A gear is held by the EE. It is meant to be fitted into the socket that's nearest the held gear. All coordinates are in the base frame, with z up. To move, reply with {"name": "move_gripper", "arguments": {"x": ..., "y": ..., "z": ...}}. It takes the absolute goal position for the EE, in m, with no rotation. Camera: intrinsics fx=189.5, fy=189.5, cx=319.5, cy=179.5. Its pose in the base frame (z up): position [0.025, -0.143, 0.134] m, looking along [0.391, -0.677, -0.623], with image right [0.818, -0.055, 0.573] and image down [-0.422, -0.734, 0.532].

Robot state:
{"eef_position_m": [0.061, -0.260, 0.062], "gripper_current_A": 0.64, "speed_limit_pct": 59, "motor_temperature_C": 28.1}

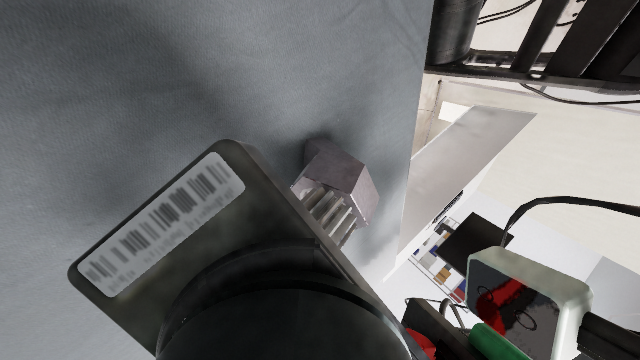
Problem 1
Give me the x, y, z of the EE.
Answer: [0.061, -0.260, 0.062]

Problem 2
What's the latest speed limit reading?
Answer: 59%
